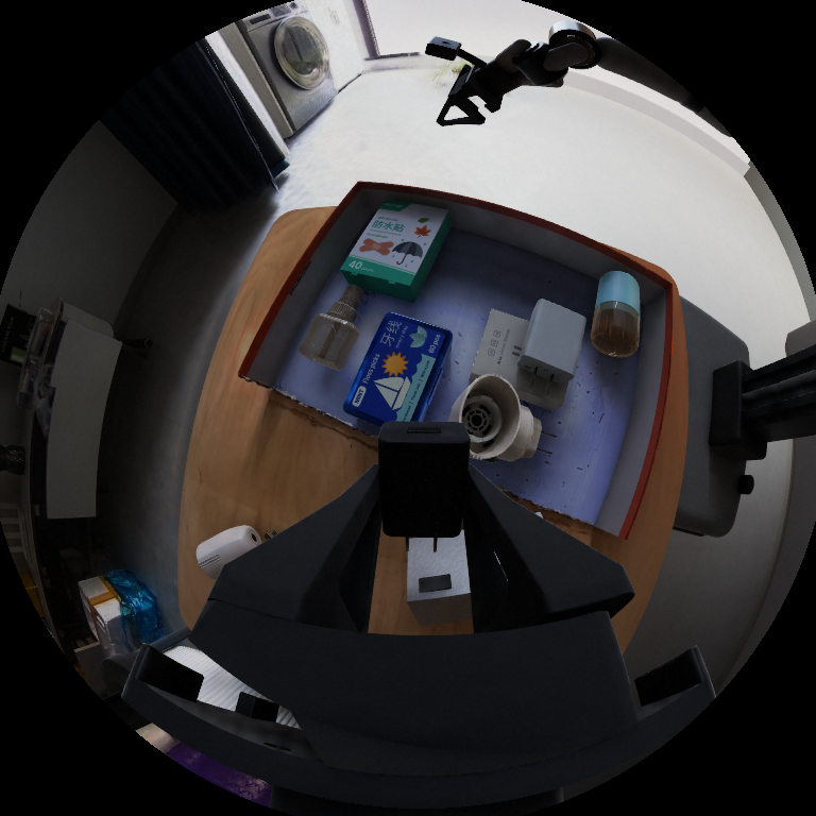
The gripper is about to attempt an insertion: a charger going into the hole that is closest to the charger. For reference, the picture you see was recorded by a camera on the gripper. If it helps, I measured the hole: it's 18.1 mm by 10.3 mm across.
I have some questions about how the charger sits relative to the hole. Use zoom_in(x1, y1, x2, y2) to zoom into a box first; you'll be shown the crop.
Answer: zoom_in(330, 500, 520, 690)
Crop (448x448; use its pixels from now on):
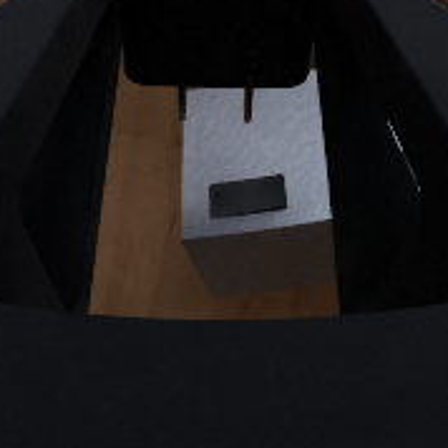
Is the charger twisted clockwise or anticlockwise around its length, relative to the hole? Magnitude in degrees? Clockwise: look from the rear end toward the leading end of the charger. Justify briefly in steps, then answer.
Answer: Across its leading end, its midline runs from (179, 111) to (250, 113)
Matched to the hole, that would run from (179, 112) to (250, 112)
So it's rolled about 2° clockwise
Final answer: Clockwise, 2 deg
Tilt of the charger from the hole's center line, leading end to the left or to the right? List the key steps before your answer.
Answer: Leading end at (214, 112)
20 mm back along its center line: (217, 36)
If it were straight, that would be at (192, 46)
The difference has a component of 27.0 px to the right
At about 5.61 px/mm, that's 27.0 / 5.61 = 4.8 mm
Its rear end leans asin(4.8 / 20) = 14° that way, so its leading end points to the left
Final answer: Left
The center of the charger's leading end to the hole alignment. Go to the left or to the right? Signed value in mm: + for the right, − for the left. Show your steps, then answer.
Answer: Leading end at (214, 112), hole at (247, 196)
Gap along the axis ≈ 36.5 mm
Pushed straight in, it lands at (246, 202)
Its miss has a component of 3.0 px to the left
Scale that way ≈ 4.31 px/mm
Offset = 3.0 / 4.31 = 0.7 mm
Final answer: 0.7
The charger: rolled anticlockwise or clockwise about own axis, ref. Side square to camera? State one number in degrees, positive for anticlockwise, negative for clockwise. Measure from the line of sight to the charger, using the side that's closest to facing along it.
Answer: 0
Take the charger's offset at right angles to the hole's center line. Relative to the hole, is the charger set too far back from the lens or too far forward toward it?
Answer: Too far forward toward the lens, 1.5 mm.
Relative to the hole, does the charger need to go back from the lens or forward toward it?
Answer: Back from the lens, 1.5 mm.
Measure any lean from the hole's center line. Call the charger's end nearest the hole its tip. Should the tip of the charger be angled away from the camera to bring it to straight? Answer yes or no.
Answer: yes
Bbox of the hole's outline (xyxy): [208, 173, 287, 219]
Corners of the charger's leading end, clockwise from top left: (180, 101), (250, 102), (251, 124), (178, 122)
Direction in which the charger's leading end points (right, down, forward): [0.00, 0.95, 0.31]
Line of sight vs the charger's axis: 45 deg
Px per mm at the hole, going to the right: 4.3
